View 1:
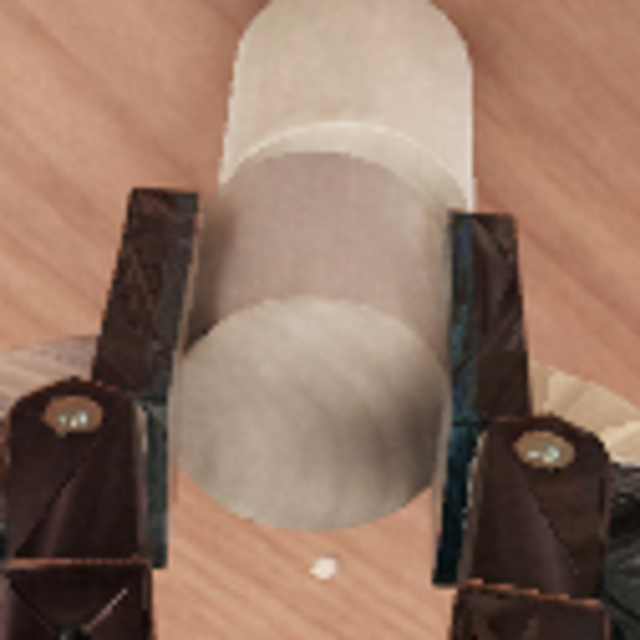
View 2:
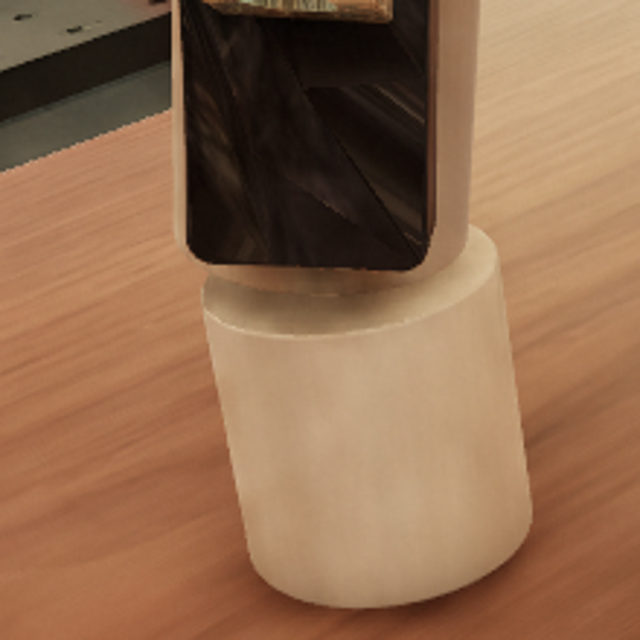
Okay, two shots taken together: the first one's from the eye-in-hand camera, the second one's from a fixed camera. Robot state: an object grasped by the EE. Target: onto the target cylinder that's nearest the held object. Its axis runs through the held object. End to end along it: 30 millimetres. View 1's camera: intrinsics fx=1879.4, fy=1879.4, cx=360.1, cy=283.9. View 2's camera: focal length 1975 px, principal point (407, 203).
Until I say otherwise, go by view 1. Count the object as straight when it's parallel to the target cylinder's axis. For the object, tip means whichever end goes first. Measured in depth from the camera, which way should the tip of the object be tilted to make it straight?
Toward the camera
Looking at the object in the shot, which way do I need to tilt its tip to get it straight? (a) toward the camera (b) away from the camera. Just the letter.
a
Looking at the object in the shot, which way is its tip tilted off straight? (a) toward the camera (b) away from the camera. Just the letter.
b
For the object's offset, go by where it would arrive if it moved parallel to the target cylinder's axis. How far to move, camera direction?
3 mm toward the camera.
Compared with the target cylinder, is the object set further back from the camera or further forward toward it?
Further back
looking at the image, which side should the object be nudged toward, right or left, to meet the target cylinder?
right
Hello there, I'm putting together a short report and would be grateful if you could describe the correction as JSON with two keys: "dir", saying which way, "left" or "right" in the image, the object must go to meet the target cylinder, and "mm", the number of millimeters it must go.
{"dir": "right", "mm": 3}
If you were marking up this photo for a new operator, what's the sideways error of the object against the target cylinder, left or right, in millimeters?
Left, 3 mm
